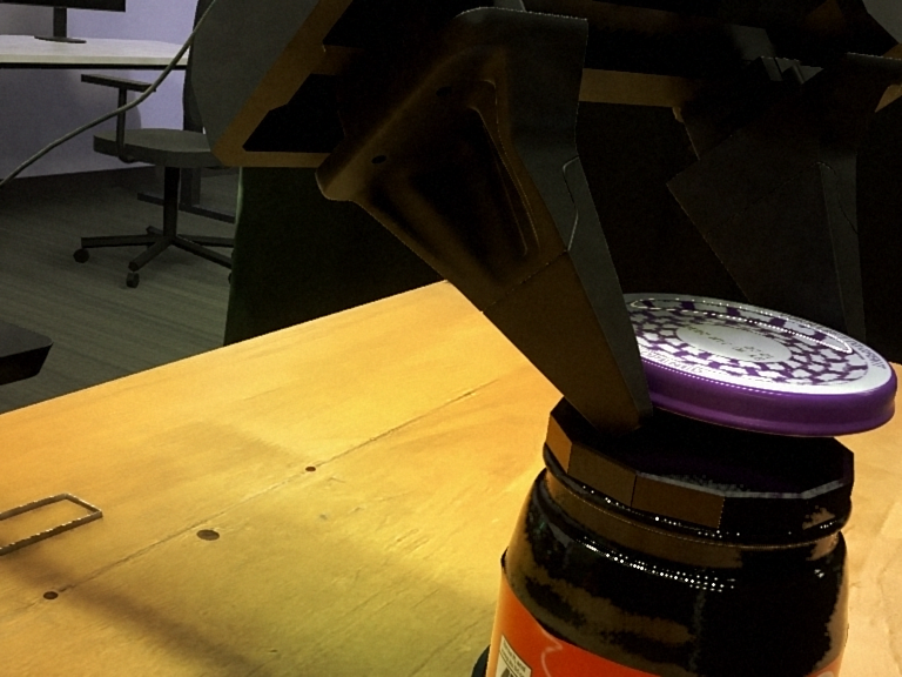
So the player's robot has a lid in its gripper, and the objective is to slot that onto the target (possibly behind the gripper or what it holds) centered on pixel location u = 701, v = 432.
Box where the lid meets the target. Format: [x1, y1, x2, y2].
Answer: [340, 110, 880, 650]
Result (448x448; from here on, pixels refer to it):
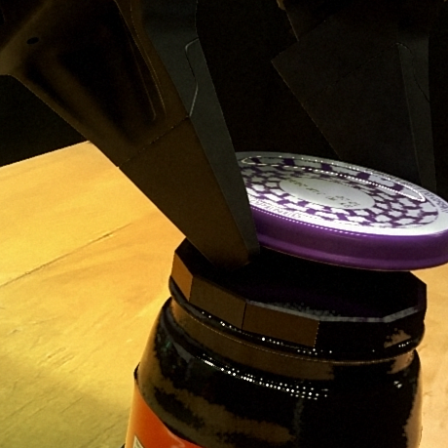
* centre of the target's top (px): [300, 267]
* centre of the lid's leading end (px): [320, 217]
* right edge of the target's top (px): [431, 293]
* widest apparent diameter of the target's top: 258 px
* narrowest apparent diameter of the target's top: 84 px
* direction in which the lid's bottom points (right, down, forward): [-0.13, 0.94, 0.30]
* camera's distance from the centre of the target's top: 22.8 cm
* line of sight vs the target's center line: 70 deg
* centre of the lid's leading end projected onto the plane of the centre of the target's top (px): [314, 248]
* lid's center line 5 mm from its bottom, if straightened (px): [324, 198]

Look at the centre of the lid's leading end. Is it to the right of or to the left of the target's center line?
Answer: right

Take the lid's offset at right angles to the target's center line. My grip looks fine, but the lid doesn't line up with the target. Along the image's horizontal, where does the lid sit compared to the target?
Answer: To the right of it.

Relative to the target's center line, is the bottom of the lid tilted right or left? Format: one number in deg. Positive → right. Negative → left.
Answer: -1

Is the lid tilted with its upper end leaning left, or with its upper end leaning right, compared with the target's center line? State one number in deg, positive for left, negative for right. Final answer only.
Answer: -1

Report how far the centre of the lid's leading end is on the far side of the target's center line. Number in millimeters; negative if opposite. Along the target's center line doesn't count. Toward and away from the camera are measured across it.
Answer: 16

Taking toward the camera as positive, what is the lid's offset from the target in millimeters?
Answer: -16 mm
